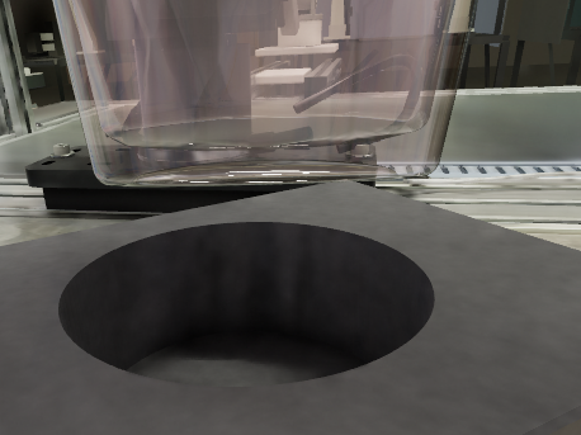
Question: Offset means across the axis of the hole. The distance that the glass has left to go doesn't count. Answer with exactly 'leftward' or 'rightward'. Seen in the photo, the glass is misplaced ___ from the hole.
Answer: rightward
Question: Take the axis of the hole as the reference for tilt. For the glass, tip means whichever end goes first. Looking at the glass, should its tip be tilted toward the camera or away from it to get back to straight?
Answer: away
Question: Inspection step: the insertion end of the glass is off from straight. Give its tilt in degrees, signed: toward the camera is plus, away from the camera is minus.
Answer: 16°
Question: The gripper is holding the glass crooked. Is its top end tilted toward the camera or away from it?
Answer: away
